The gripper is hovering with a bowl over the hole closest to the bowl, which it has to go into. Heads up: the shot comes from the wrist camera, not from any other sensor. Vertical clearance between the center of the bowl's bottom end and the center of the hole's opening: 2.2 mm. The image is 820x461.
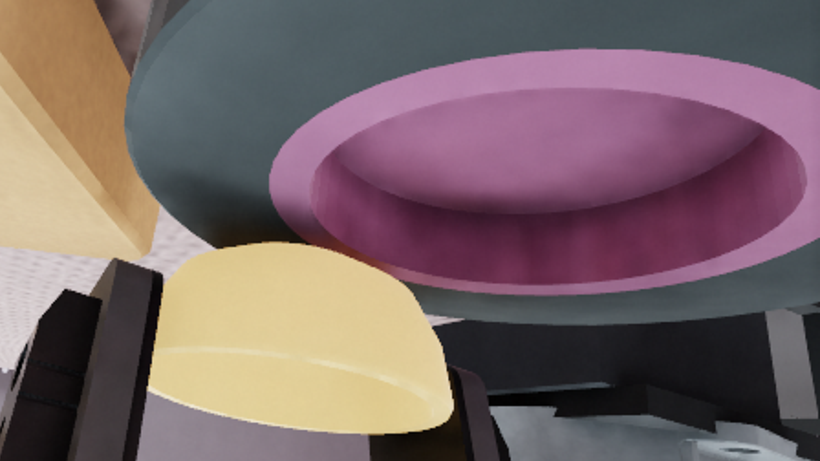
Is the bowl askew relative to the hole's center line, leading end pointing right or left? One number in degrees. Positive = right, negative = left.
-1

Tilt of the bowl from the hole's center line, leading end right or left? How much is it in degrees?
Left, 1°

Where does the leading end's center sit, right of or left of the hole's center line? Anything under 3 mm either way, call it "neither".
Left

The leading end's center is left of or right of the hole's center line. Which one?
Left

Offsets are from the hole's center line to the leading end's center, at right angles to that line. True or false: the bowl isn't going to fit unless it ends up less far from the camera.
True

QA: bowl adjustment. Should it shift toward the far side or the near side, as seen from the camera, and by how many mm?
Near side, 25.0 mm

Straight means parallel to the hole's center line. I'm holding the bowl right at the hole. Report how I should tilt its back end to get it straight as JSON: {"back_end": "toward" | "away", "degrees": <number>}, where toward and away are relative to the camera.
{"back_end": "away", "degrees": 5}
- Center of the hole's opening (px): (521, 214)
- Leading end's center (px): (295, 277)
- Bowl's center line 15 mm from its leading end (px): (284, 366)
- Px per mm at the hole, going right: 9.0
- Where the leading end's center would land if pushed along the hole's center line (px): (297, 265)
